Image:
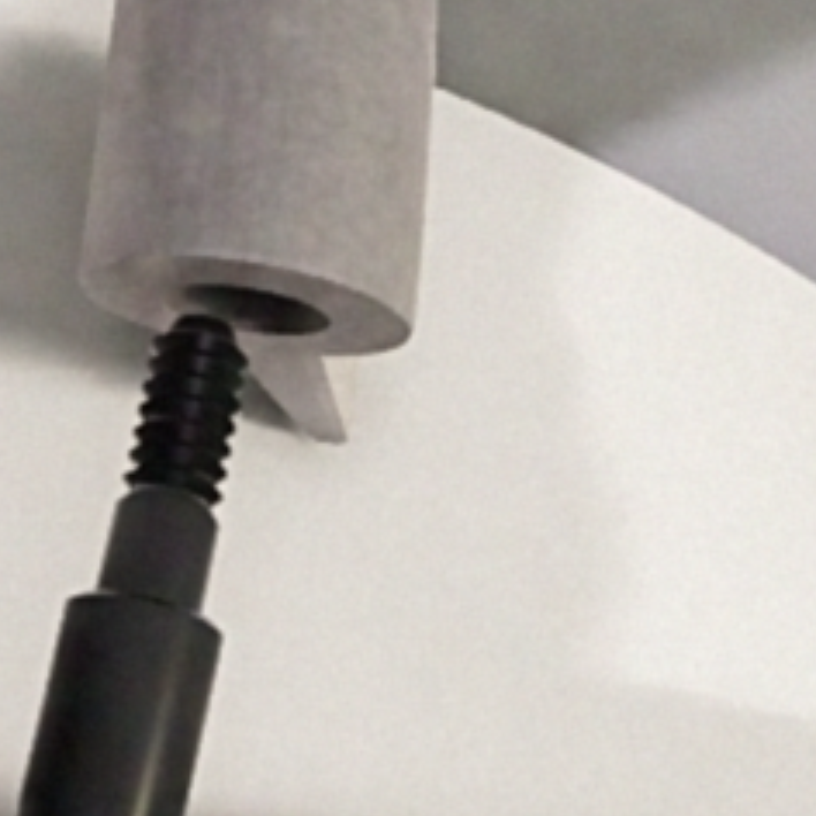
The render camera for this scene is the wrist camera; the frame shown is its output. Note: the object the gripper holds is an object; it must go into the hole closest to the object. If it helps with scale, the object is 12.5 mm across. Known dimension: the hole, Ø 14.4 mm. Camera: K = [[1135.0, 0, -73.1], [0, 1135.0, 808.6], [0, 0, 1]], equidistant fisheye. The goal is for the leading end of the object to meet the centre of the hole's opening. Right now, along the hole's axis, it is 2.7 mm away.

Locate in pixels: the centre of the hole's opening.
(245, 311)
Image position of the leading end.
(204, 329)
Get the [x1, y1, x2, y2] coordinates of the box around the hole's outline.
[161, 284, 331, 335]
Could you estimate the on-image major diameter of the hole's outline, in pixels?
172 px
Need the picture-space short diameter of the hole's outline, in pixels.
44 px
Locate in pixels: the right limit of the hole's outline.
(330, 325)
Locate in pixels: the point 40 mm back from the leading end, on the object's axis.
(102, 805)
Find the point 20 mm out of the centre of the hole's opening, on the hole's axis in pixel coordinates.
(214, 540)
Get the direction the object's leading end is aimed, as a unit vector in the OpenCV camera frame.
[0.24, -0.97, 0.02]
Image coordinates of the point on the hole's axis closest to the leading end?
(242, 341)
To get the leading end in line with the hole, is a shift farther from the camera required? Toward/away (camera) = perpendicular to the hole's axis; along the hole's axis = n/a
yes
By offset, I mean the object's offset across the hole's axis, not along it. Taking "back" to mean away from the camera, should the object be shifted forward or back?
back
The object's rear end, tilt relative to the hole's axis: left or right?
left
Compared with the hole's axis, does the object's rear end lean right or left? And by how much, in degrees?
left, 3°
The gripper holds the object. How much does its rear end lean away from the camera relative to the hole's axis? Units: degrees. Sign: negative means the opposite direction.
-14
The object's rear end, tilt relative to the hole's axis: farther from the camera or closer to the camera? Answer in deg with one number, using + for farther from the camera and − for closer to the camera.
-14
